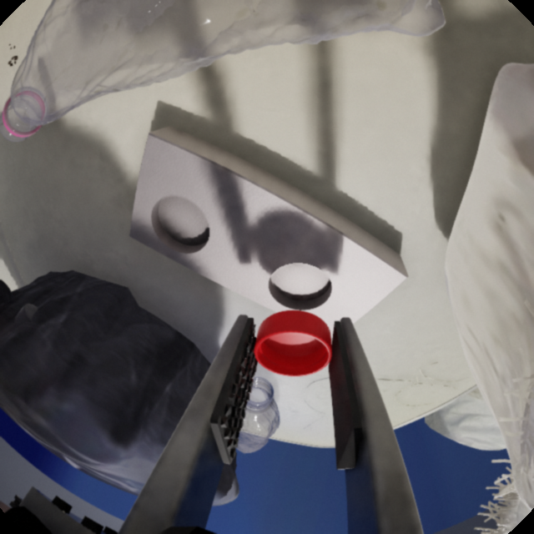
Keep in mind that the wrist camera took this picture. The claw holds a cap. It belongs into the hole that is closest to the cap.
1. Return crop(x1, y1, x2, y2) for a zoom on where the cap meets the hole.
crop(200, 240, 360, 400)
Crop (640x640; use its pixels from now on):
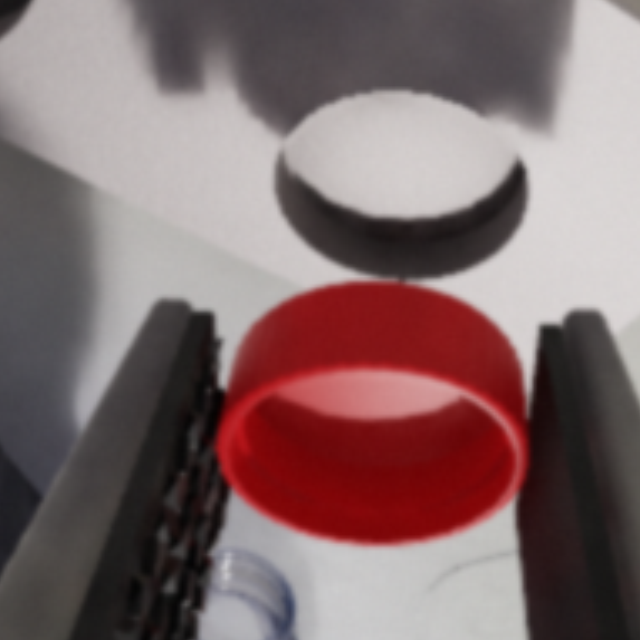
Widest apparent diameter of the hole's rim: 255 px
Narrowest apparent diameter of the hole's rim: 188 px
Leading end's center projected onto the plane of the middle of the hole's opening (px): [400, 206]
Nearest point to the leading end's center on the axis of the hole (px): [377, 367]

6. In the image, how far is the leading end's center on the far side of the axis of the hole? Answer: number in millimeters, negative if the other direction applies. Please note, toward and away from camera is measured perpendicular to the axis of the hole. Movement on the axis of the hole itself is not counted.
2.1

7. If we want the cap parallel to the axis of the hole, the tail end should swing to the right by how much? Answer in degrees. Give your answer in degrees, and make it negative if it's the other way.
-3

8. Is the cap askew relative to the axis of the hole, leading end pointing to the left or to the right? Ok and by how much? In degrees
Left, 3 degrees

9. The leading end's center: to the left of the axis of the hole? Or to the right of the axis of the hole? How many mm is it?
Right, 0.2 mm
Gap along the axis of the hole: 26.4 mm

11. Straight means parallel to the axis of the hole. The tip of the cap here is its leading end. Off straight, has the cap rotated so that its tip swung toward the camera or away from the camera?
Away from the camera

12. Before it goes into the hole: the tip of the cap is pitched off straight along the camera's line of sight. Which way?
Away from the lens
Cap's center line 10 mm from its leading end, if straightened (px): [366, 459]
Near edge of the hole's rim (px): [411, 91]
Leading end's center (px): [377, 379]
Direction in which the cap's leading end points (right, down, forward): [0.13, -0.55, 0.83]
